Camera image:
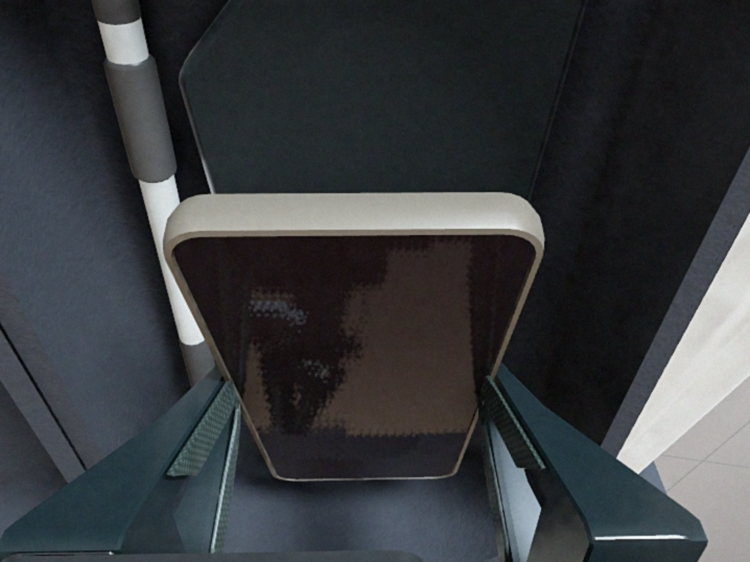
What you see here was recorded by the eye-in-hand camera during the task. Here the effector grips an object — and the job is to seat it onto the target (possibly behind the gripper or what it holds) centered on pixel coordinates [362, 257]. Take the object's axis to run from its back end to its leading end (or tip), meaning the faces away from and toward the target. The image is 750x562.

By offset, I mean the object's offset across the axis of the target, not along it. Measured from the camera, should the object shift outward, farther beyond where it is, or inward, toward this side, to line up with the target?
Inward
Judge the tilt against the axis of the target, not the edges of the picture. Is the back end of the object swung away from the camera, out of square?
Yes
